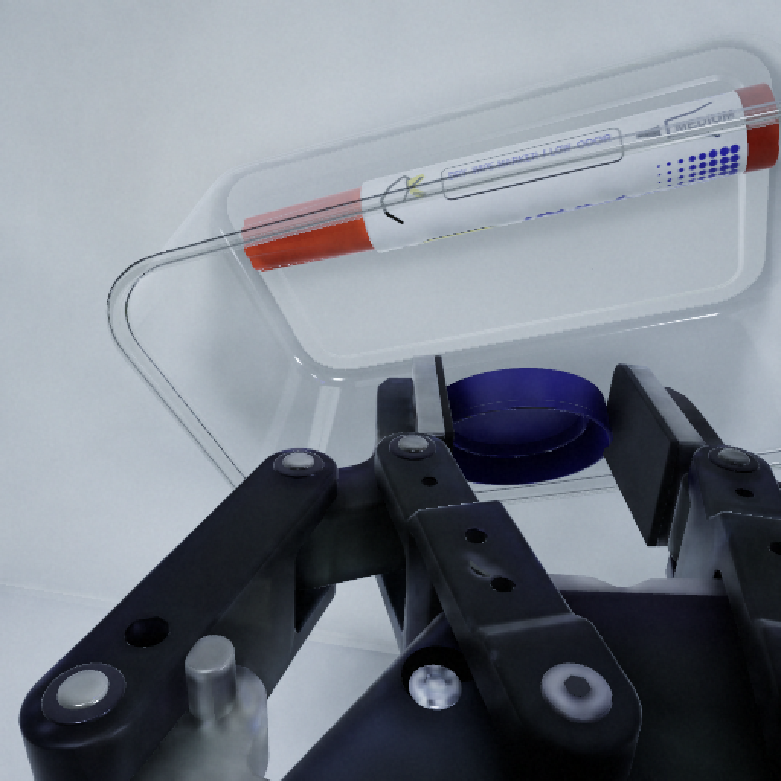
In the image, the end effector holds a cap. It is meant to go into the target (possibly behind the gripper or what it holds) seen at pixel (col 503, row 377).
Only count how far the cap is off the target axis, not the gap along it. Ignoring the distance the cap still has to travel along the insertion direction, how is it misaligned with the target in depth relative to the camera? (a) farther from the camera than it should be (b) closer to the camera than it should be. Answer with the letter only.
b

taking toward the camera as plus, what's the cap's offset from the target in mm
+2.8 mm

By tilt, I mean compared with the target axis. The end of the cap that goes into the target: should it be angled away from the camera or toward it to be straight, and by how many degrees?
Away from the camera, 13°

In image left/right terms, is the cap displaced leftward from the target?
No

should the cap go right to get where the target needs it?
no
